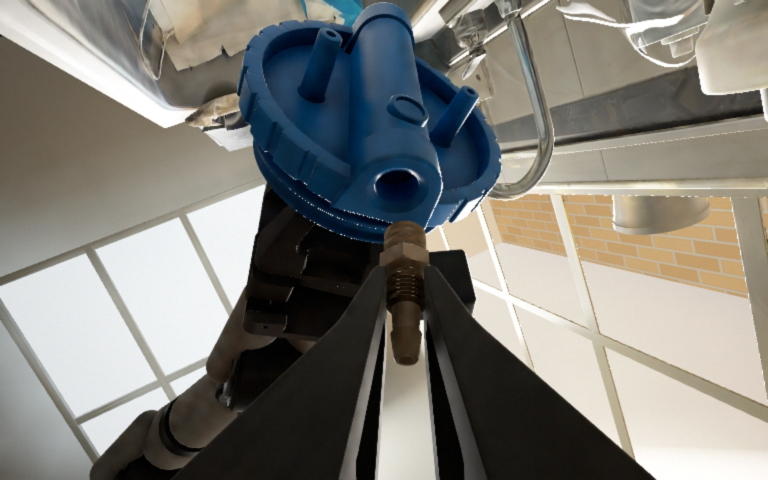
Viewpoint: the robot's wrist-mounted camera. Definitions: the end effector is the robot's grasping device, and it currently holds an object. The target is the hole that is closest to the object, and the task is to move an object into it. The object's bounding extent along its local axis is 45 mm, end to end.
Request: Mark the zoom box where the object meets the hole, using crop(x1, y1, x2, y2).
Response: crop(250, 90, 570, 410)
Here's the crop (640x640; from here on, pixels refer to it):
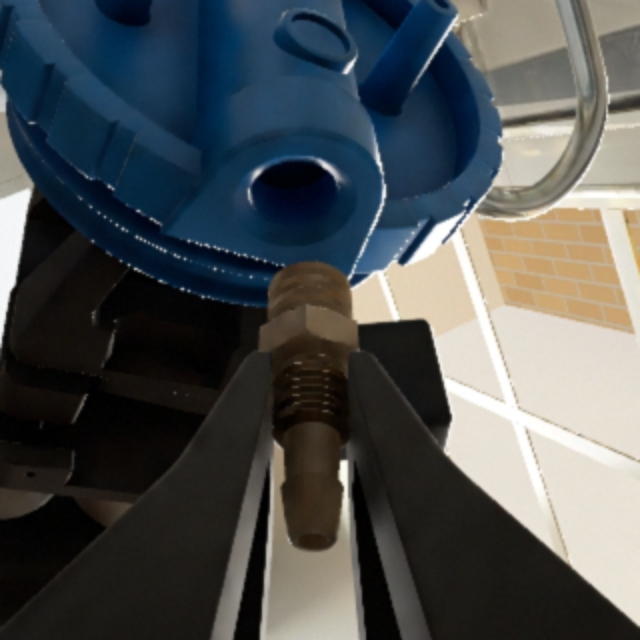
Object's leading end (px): (309, 289)
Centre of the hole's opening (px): (294, 203)
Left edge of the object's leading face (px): (268, 291)
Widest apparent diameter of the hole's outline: 112 px
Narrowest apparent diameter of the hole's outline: 81 px
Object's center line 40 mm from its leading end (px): (312, 508)
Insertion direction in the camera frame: [-0.04, -0.77, 0.64]
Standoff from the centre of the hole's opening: 6.3 mm
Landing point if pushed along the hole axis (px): (306, 260)

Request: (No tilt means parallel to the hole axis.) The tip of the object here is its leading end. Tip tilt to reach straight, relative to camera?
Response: 6° toward the camera.

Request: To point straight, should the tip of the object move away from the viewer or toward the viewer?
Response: toward

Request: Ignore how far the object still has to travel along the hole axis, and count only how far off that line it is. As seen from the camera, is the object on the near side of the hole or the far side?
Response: far

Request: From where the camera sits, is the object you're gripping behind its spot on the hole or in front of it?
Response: Behind
